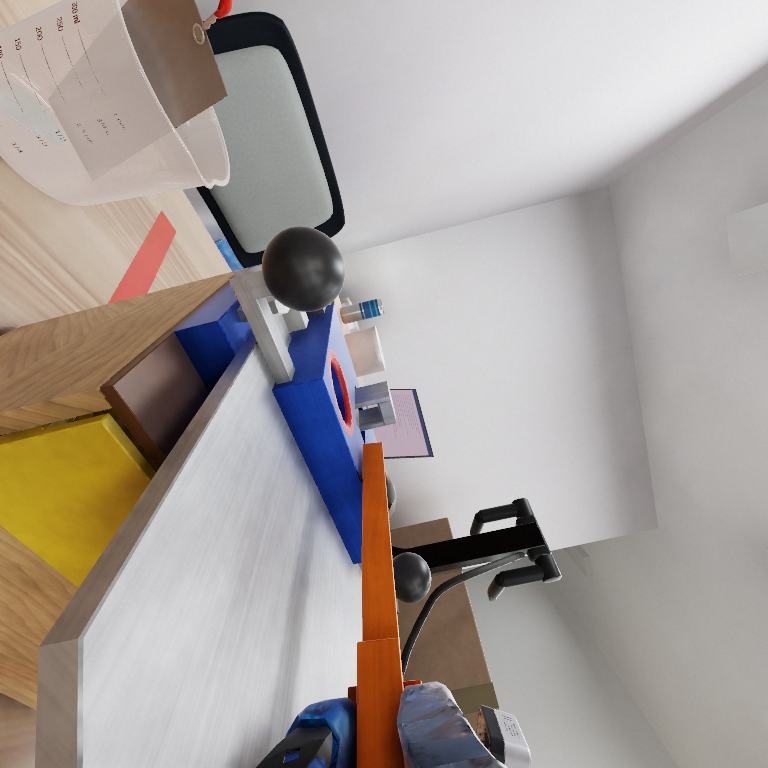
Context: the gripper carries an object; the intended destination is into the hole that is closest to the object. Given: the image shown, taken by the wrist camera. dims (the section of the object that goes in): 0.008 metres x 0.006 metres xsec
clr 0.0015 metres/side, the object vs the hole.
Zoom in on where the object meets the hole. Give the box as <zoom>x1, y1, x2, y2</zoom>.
<zoom>280, 360, 440, 520</zoom>
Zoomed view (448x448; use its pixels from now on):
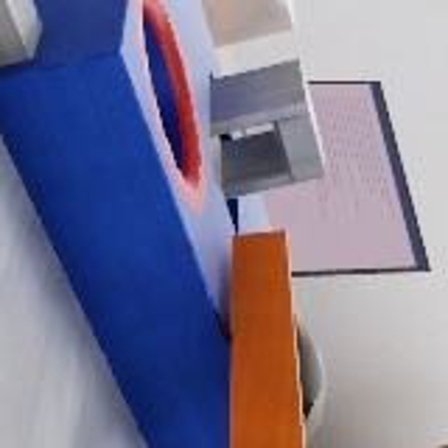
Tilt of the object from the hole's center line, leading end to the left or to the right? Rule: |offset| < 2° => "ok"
ok
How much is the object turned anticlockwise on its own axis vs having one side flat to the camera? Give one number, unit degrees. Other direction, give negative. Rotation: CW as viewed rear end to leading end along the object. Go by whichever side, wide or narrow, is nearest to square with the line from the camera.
3
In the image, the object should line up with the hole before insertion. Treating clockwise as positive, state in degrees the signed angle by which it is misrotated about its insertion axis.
+9°
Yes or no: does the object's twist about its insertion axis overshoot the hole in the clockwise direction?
Yes
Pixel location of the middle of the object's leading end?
[260, 244]
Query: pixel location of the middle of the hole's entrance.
[246, 155]
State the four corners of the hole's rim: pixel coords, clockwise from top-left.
[205, 139], [273, 124], [286, 171], [221, 186]
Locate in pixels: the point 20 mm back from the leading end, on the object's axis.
[265, 346]
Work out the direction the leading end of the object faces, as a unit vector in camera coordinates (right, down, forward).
[-0.06, -0.50, 0.86]
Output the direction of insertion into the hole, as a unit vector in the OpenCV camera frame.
[-0.08, -0.50, 0.86]
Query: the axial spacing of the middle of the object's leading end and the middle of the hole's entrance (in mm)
23
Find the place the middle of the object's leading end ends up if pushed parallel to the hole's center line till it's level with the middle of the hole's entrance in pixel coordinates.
[253, 154]
